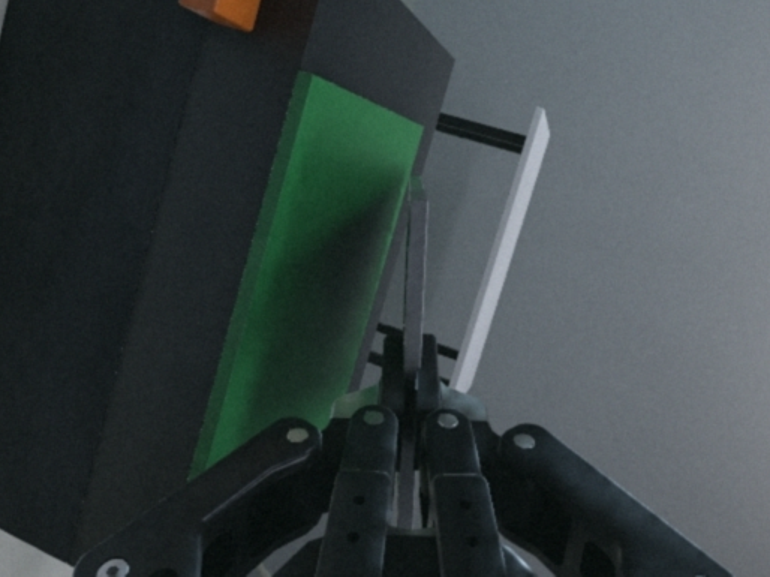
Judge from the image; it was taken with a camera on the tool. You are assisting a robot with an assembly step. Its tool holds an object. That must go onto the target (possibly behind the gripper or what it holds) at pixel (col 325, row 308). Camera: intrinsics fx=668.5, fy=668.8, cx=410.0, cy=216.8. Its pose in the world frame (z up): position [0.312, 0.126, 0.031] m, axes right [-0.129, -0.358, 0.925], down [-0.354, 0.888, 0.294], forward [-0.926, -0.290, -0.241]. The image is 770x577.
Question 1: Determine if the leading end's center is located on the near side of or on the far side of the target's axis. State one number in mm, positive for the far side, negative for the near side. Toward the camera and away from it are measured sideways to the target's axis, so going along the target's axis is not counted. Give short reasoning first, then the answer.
Leading end at [402, 344], target at [325, 308]
Gap along the axis ≈ 32.9 mm
Pushed straight on, it lands at [324, 315]
Its miss has a component of 1.2 px to the far side
Scale that way ≈ 0.81 px/mm
Offset = 1.2 / 0.81 = 1.5 mm
Answer: 1.5

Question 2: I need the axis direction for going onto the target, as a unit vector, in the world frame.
[0.00, 0.00, -1.00]

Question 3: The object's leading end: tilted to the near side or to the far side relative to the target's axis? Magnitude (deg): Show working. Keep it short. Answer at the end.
If it were straight, the object would be seen about 79° from end-on
It's seen about 90° from end-on
Its tail end leans 90 - 79 = 11° to the far side, so its leading end points to the near side
Answer: near side, 11°

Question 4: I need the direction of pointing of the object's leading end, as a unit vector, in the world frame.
[0.15, 0.32, -0.93]

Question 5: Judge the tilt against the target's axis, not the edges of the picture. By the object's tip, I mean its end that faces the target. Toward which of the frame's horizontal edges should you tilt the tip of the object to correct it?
Toward the top edge

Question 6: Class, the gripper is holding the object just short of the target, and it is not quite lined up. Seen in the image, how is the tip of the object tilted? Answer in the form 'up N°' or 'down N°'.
down 18°

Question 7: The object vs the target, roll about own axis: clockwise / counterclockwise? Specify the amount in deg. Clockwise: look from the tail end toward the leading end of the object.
counterclockwise, 3°

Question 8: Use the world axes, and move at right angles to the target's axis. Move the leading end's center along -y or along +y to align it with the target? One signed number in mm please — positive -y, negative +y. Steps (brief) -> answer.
Move toward the bottom of the picture ≈ -2.5 mm, along [-0.12, 0.99, 0.00]
Move to the far side ≈ -1.5 mm, along [-0.99, -0.12, 0.00]
y: -2.5 × 0.99 + -1.5 × -0.12 = -2.3 mm
Answer: 2.3

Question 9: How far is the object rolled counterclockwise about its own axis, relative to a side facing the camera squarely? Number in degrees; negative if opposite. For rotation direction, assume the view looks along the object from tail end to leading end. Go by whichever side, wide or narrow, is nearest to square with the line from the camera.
18
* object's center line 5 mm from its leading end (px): [416, 344]
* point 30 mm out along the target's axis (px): [397, 335]
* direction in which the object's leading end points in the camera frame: [-1.00, -0.04, -0.01]
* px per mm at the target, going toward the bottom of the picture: 2.6
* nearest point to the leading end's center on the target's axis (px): [404, 337]
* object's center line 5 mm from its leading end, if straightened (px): [415, 348]
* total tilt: 21°
